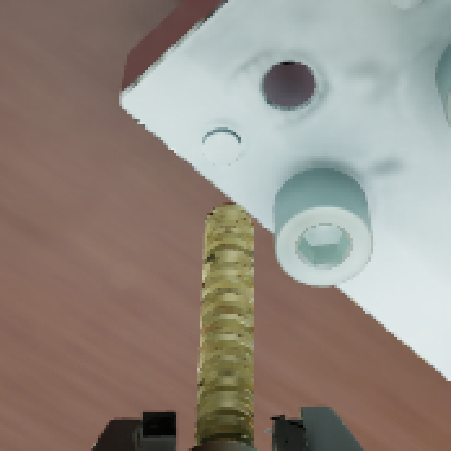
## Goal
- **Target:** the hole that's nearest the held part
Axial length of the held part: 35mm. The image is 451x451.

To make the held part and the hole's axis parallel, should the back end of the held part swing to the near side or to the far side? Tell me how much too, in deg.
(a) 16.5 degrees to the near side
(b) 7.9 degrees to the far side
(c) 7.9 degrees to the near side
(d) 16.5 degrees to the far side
c
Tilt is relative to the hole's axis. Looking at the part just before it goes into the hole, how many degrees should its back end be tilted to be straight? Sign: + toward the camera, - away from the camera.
+7.9°
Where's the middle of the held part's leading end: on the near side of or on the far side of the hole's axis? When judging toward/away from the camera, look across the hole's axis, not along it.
Near side
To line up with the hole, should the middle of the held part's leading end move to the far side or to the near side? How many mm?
1.9 mm to the far side
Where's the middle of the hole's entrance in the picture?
[289, 86]
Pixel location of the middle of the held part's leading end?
[229, 216]
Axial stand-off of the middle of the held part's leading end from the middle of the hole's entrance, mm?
30.5 mm
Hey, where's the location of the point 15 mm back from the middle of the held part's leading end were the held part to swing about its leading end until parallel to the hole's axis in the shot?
[227, 312]
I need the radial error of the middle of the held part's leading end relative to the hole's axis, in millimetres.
7.2
